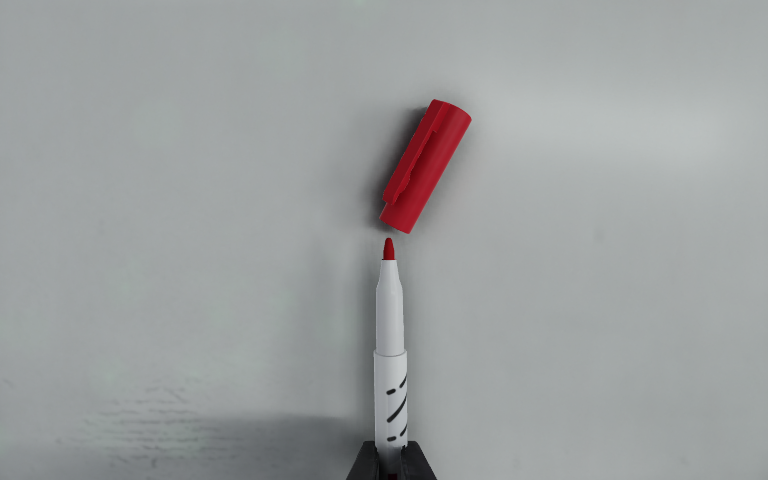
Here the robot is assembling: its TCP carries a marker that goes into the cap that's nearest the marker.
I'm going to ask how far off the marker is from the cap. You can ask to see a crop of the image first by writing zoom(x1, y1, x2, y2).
zoom(280, 180, 440, 340)
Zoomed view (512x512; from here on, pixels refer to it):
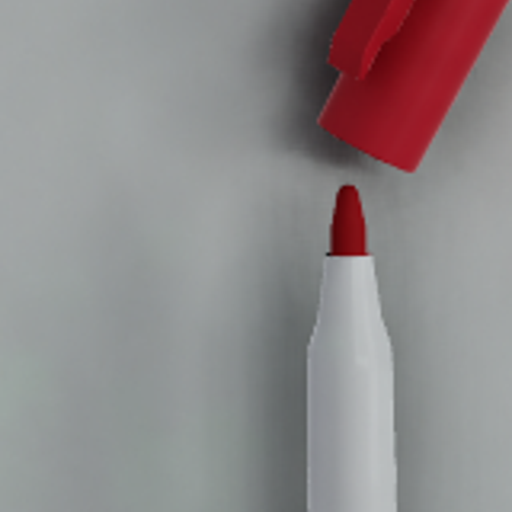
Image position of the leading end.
[347, 183]
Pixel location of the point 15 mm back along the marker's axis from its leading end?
[349, 341]
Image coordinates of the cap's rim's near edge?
[363, 151]
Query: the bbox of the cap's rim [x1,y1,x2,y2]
[323, 126, 407, 170]
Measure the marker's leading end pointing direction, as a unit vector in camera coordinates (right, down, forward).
[-0.01, -0.99, -0.10]
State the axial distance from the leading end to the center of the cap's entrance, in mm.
3
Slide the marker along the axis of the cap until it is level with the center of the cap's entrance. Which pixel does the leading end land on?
[363, 153]
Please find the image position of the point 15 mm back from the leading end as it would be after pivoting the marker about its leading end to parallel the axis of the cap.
[275, 323]
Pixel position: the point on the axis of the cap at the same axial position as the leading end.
[350, 177]
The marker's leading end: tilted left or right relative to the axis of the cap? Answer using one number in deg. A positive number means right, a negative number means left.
-28
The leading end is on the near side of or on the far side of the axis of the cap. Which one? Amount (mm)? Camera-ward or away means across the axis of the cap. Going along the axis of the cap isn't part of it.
Unclear from this view: probably between 15 mm to the near side and 2 mm to the far side. I'd look again from closer, or from another side.
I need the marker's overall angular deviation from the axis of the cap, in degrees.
28
